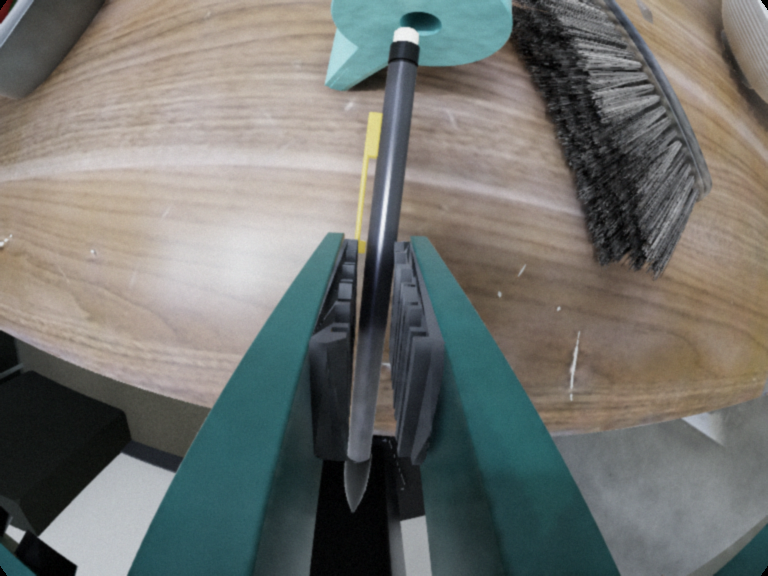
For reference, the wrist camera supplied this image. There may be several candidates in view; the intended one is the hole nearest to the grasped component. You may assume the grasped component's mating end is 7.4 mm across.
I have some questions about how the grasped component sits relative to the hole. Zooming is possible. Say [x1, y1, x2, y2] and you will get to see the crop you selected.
[340, 0, 470, 130]
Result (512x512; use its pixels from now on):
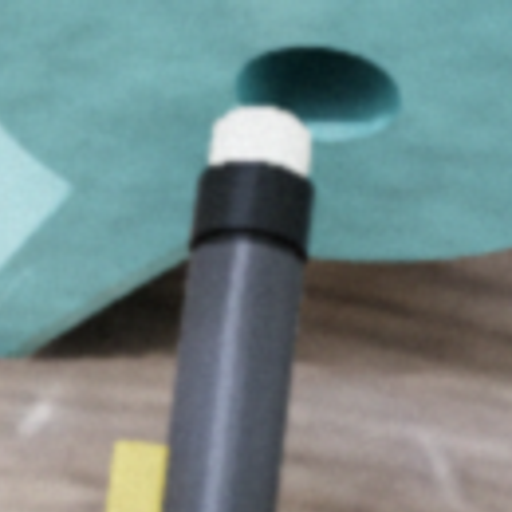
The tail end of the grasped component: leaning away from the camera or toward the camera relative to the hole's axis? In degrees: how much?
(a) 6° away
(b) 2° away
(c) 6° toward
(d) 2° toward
a
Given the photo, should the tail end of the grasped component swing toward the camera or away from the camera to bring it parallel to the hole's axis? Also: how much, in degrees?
Toward, 6°
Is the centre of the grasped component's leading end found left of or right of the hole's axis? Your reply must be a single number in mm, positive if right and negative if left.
-3.2
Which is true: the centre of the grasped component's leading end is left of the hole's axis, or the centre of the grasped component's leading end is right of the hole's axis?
Left
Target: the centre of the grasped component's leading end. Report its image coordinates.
(264, 124)
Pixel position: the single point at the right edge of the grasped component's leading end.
(312, 130)
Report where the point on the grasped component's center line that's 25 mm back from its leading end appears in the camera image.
(221, 468)
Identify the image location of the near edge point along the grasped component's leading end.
(266, 101)
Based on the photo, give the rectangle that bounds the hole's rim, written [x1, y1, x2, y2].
[234, 46, 401, 140]
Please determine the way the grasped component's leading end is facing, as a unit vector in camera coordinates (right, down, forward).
[0.11, -0.96, -0.25]
